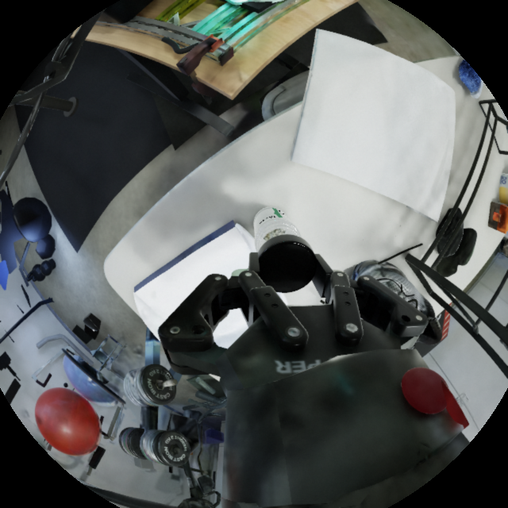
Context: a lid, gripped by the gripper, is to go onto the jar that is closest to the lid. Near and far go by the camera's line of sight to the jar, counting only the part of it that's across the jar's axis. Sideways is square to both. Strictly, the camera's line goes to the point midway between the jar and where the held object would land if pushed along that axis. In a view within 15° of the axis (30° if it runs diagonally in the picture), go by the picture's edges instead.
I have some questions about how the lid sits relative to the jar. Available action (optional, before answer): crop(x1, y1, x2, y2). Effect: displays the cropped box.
crop(240, 200, 340, 300)
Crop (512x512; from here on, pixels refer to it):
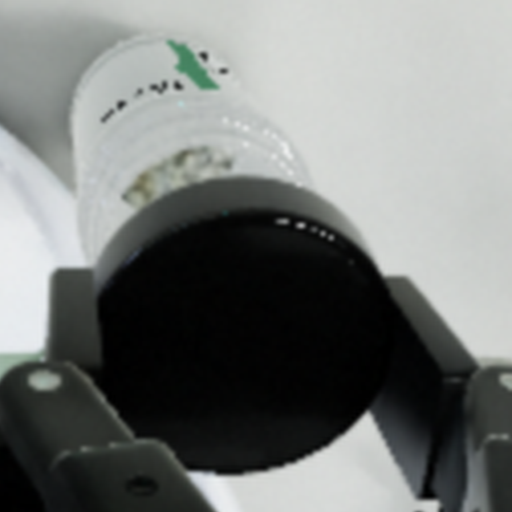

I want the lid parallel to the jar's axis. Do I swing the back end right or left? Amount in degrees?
right, 4 degrees

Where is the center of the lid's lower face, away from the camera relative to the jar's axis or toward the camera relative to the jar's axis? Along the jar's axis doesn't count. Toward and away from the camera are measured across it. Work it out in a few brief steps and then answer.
Leading end at (233, 312), jar at (208, 245)
Gap along the axis ≈ 20.9 mm
Pushed straight on, it lands at (215, 266)
Its miss has a component of 22.6 px away from the camera
Scale that way ≈ 5.02 px/mm
Offset = 22.6 / 5.02 = 4.5 mm
Final answer: away

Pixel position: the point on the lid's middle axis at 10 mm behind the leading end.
(241, 345)

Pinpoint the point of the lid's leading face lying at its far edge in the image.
(276, 422)

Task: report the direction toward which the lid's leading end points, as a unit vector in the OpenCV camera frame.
[0.02, -0.49, 0.87]

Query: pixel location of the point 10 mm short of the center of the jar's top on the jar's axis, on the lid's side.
(216, 265)

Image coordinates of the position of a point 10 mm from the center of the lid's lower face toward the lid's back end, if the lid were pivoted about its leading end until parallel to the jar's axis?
(243, 339)
